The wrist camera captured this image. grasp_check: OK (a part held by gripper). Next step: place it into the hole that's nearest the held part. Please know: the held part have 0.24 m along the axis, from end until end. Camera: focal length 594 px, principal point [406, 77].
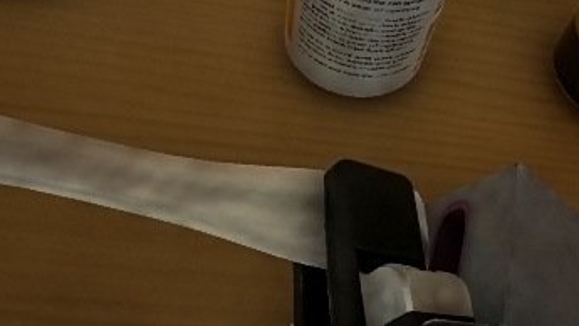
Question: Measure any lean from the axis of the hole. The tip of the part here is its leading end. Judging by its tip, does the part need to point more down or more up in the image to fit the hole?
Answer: down
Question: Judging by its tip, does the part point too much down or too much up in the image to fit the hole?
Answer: up
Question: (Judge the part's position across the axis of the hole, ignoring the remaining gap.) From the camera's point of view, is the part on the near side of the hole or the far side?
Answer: The far side.
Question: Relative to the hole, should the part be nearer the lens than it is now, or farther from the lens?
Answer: Nearer
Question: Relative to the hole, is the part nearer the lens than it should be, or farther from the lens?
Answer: Farther
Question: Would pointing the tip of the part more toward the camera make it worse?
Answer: No
